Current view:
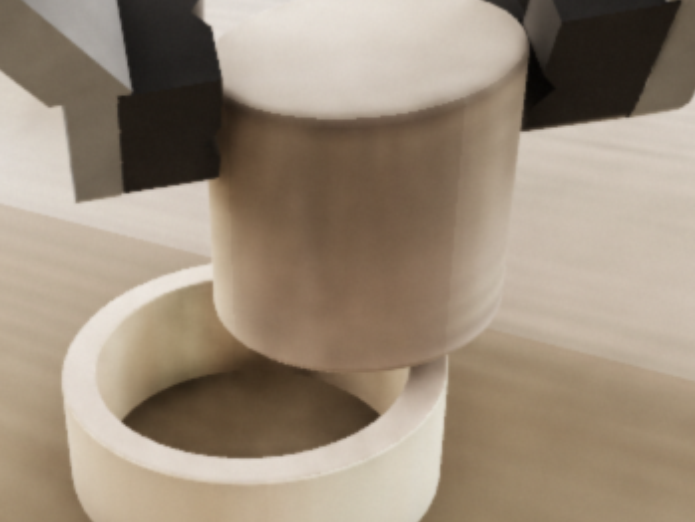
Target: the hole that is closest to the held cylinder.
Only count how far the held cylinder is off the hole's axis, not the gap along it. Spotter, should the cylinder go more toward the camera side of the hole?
Yes
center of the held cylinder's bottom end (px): [352, 295]
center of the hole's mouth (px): [245, 359]
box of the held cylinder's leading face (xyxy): [214, 224, 500, 377]
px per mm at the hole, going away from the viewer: 5.5
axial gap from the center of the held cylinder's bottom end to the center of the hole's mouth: 3 mm
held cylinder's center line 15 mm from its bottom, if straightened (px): [356, 173]
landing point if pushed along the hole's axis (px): [351, 317]
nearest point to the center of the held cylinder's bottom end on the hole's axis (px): [244, 337]
